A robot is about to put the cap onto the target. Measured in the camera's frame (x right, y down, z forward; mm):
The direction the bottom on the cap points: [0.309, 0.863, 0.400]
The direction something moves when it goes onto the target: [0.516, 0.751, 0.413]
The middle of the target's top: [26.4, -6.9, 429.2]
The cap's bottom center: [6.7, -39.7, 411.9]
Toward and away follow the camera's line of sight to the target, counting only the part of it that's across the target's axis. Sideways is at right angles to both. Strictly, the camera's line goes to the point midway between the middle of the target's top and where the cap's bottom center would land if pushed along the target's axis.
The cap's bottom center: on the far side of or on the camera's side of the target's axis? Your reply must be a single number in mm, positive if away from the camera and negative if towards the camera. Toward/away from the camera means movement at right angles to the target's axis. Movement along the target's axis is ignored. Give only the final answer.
0.2
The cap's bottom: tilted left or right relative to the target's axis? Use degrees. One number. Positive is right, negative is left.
-13.5
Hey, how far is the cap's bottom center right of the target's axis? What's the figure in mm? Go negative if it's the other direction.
2.3
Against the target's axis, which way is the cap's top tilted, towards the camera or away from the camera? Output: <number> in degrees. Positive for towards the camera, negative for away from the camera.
-1.1
